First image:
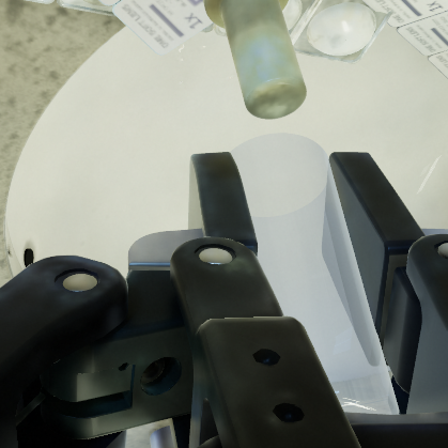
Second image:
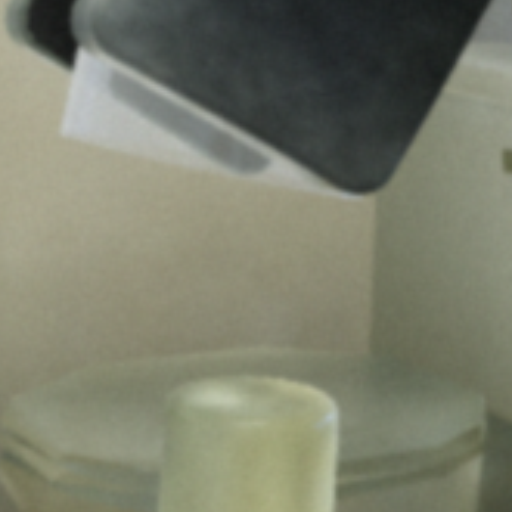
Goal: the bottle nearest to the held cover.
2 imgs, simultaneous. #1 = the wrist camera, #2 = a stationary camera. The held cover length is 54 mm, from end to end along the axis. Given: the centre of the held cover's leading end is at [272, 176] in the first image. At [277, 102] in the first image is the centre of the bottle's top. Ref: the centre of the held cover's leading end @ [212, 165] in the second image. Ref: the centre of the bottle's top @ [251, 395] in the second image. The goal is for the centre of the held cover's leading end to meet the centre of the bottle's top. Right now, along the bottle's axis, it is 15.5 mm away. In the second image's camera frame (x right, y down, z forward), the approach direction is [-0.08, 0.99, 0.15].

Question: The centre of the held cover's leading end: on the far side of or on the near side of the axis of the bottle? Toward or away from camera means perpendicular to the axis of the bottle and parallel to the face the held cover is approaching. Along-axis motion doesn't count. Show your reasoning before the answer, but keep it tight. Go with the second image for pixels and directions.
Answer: The second image: leading end at [212, 165], bottle at [251, 395]
The first image: leading end at [272, 176], bottle at [277, 102]
Let g be the gap along the axis, d the offset away from the second image's camera, and s the offset to the right in the second image
s ≈ -3.6 mm
In the second image it looks 15.7 mm out along the axis: 0.96 g + 0.27 d = 15.7
In the first image it looks -4.4 mm across the axis (right is positive): -0.84 d + 0.55 s = -4.4
Solving: g = 15.5 mm, d = 2.9 mm
Answer: Far side

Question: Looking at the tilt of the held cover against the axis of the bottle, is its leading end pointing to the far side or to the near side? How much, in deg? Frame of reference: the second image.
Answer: Near side, 7 degrees

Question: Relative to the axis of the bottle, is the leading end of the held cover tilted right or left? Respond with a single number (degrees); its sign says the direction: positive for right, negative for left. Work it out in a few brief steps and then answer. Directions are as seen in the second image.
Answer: Leading end at [212, 165]
10 mm back along its center line: [243, 24]
If it were straight, that would be at [220, 22]
The difference has a component of 23.4 px right
At about 14.68 px/mm, that's 23.4 / 14.68 = 1.6 mm
Its tail end leans asin(1.6 / 10) = 9° that way, so its leading end points left
Answer: -9

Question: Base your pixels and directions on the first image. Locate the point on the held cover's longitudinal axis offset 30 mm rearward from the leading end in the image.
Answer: [301, 302]

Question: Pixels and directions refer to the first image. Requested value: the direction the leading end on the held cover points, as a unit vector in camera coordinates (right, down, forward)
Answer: [-0.05, -0.68, 0.73]

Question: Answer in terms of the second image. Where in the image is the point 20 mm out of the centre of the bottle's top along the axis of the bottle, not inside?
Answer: [269, 110]

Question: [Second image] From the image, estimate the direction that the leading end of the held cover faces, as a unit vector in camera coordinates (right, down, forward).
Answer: [-0.22, 0.98, 0.01]

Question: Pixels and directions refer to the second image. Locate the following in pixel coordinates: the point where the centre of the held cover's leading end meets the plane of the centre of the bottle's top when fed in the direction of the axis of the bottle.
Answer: [200, 382]

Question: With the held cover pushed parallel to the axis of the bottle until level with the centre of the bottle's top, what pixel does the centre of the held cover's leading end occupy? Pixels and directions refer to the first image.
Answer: [256, 112]

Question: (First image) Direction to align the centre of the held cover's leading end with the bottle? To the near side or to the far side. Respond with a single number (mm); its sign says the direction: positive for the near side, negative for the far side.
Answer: 1.5

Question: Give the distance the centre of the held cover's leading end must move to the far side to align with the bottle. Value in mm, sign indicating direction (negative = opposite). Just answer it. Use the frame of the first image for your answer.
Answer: -1.5
